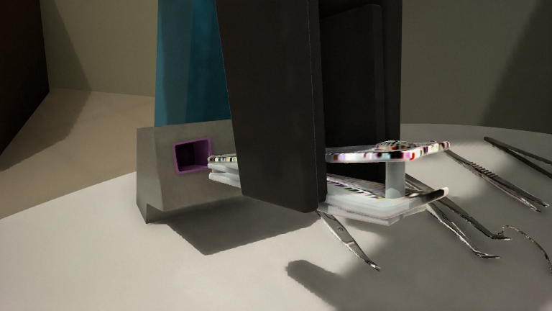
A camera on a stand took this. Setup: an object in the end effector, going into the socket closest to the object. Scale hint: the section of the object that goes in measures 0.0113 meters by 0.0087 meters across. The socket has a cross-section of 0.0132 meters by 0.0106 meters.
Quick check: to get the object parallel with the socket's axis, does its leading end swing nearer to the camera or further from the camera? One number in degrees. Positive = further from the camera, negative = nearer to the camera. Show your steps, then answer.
Leading end at x=214, y=165
50 mm back along its center line: x=321, y=176
If it were straight, that would be at x=304, y=177
The difference has a component of 17.0 px further from the camera
At about 3.42 px/mm, that's 17.0 / 3.42 = 5.0 mm
Its back end leans asin(5.0 / 50) = 6° that way, so its leading end points nearer to the camera
So: 6

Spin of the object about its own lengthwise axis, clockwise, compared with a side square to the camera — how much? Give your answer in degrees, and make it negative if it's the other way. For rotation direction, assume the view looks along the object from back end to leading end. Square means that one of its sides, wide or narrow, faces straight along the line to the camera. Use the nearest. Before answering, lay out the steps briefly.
Across its leading end, its midline runs from x=213, y=154 to x=215, y=176
Square to the camera, that would run from x=215, y=154 to x=213, y=176
So it's rolled about 11° anticlockwise
So: -11

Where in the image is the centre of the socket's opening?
x=193, y=155

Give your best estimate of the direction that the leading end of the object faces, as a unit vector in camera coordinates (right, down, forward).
[-0.62, -0.03, 0.78]

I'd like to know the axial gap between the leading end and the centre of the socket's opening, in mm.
18.8 mm

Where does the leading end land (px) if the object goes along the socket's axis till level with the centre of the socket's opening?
x=194, y=162
